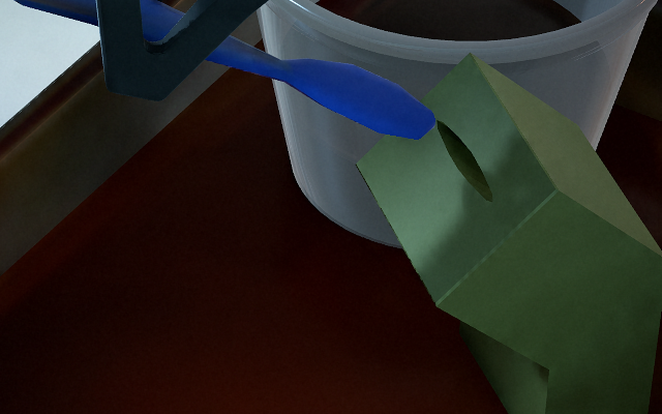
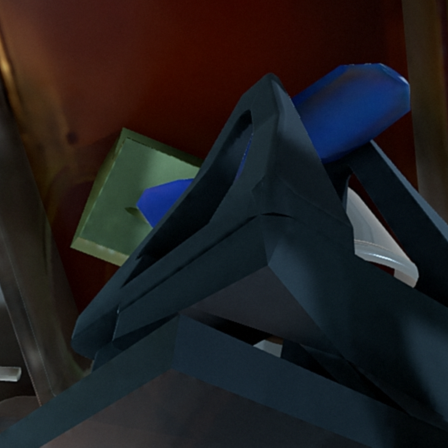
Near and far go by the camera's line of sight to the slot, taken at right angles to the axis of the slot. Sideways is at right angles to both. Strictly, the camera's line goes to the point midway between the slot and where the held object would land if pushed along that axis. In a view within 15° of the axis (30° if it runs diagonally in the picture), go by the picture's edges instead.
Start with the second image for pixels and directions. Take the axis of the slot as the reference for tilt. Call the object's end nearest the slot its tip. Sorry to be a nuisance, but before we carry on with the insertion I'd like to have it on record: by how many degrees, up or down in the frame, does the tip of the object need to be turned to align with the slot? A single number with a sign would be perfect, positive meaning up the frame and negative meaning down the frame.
+12°
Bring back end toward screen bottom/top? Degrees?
Toward screen bottom, 12°
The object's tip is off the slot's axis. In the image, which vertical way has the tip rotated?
Down
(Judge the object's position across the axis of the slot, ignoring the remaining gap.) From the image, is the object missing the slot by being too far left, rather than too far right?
Yes
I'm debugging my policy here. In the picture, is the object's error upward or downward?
Downward
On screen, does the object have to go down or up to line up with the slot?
Up
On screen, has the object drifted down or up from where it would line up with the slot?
Down
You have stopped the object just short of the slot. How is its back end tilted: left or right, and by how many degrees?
Right, 19°
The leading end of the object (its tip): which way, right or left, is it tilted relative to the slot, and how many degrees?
Left, 19°
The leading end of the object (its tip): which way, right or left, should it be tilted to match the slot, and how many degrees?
Right, 19°
